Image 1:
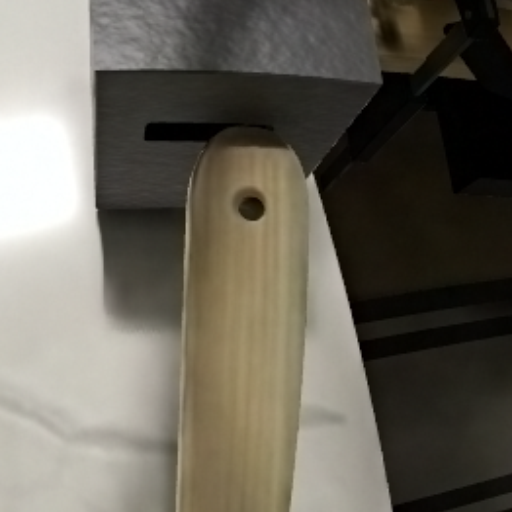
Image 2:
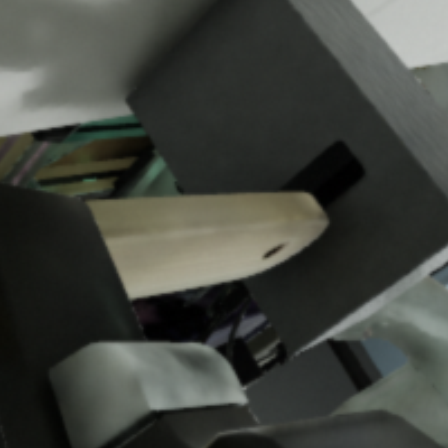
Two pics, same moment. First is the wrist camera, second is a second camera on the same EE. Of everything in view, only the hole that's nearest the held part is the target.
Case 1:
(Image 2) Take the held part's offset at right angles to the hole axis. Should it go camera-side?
Yes.

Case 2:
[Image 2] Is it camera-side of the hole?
No.

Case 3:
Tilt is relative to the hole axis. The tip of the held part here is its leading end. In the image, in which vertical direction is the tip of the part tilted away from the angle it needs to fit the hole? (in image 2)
Down

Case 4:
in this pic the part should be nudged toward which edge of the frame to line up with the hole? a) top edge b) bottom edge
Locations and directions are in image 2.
a

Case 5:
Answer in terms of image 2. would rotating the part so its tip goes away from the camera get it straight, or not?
no
